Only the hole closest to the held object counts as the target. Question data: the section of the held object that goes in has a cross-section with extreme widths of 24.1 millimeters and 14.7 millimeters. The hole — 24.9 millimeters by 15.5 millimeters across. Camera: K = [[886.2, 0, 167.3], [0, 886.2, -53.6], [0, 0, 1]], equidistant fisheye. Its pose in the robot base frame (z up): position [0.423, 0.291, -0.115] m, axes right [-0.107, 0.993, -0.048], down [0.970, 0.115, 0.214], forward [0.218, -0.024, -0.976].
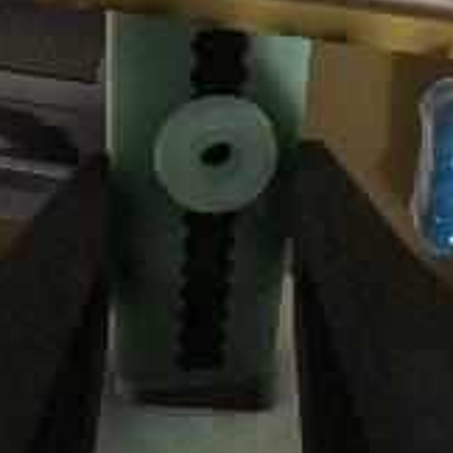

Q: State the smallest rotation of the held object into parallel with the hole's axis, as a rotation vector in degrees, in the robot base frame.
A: [0, 0, 0]

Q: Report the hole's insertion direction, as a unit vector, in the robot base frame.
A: [1.00, 0.06, 0.00]

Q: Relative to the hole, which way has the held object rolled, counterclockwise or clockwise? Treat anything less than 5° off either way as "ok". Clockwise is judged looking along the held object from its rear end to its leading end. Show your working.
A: Across its leading end, its midline runs from (118, 371) to (256, 359)
Matched to the hole, that would run from (118, 362) to (259, 368)
So it's rolled about 12° counterclockwise
So: Counterclockwise

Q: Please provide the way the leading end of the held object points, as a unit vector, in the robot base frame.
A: [1.00, 0.07, 0.00]

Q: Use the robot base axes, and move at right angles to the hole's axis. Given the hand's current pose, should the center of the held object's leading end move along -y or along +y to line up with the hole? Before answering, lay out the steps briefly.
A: Move right ≈ 1.7 mm, along [-0.06, 1.00, 0.03]
Move farther from the camera ≈ -0.4 mm, along [0.00, 0.03, -1.00]
y: 1.7 × 1.0 + -0.4 × 0.03 = 1.7 mm
So: +y

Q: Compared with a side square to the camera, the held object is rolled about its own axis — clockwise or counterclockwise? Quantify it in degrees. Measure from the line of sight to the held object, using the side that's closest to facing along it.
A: Counterclockwise, 13°
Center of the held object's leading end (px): (188, 366)
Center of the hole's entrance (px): (199, 378)
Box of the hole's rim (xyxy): [115, 344, 282, 413]
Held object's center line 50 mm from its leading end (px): (206, 56)
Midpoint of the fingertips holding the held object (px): (203, 180)
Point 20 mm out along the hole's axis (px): (208, 271)
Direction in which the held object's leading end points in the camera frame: [-0.04, 0.98, 0.22]
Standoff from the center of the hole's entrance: 2.0 mm
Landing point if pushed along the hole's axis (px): (188, 376)
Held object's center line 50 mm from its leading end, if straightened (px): (210, 56)
